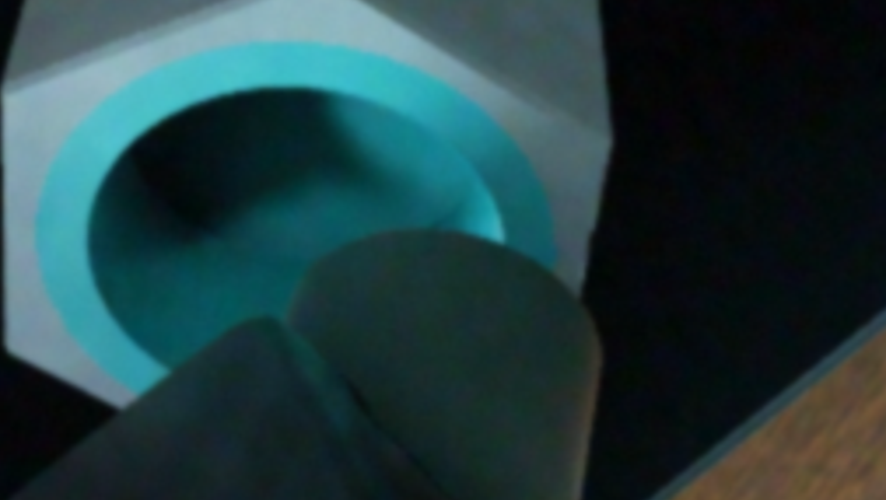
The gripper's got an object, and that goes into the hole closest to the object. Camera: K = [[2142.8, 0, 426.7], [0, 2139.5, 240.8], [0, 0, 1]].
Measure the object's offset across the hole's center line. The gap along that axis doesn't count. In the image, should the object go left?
Yes

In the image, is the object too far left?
No

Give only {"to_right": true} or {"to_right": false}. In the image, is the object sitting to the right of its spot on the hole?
{"to_right": true}

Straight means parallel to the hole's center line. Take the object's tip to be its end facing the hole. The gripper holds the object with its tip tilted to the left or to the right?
The tip is tilted to the right.

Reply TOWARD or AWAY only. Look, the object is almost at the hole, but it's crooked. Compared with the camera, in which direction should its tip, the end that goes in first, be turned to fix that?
AWAY

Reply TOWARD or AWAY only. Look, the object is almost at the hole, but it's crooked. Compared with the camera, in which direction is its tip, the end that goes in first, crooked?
TOWARD
